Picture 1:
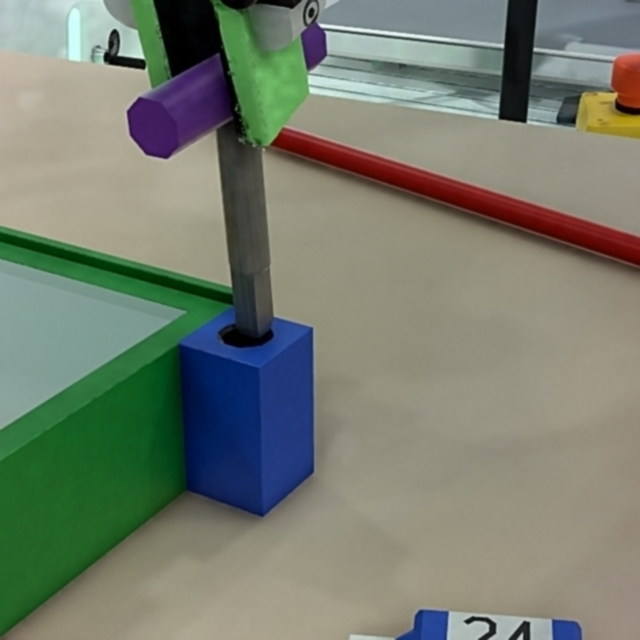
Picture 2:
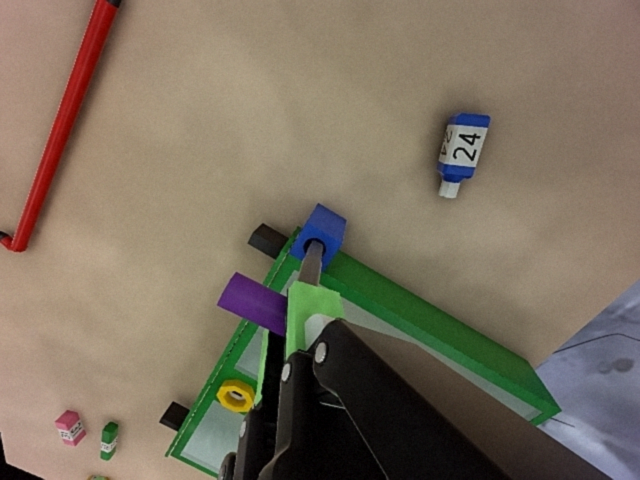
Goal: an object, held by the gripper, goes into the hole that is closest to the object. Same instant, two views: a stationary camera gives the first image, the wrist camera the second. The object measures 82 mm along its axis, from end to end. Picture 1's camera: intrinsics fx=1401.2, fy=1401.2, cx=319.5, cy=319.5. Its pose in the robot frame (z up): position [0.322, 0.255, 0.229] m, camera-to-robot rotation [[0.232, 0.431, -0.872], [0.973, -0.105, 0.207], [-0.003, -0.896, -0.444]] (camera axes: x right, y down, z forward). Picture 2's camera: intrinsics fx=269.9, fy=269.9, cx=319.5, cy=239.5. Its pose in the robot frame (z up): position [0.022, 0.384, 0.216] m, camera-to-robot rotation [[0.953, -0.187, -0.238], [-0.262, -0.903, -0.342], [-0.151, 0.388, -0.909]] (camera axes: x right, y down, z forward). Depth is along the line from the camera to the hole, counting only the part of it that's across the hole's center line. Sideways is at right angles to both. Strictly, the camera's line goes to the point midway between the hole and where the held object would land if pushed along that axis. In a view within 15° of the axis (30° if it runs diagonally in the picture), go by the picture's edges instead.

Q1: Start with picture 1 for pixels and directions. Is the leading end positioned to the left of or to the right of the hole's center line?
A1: Right
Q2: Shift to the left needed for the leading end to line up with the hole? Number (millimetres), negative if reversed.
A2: 2.9
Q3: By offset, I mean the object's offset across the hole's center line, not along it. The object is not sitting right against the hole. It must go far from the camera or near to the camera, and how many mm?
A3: Far from the camera, by 1.4 mm.
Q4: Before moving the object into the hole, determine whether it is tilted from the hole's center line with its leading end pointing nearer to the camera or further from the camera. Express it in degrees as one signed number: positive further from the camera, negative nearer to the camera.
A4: 3
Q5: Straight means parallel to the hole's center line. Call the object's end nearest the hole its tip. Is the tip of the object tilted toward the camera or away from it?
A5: away
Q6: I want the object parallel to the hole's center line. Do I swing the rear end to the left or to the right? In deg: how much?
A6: Right, 3 degrees
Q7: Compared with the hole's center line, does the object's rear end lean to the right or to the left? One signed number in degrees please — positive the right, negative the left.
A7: -3
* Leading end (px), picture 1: (255, 331)
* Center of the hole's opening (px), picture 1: (245, 334)
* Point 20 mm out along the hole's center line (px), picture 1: (243, 270)
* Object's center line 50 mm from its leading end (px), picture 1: (240, 168)
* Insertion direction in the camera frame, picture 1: [0.00, 0.90, 0.44]
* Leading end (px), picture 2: (315, 245)
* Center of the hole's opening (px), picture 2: (314, 248)
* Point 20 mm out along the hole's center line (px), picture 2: (309, 261)
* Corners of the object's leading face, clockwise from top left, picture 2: (313, 239), (322, 244), (317, 251), (308, 247)
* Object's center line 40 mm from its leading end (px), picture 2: (308, 278)
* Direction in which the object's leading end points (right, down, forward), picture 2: [0.09, -0.44, 0.90]
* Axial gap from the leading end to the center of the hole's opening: 1.5 mm
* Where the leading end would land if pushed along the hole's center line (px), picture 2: (316, 244)
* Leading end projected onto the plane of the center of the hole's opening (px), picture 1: (255, 336)
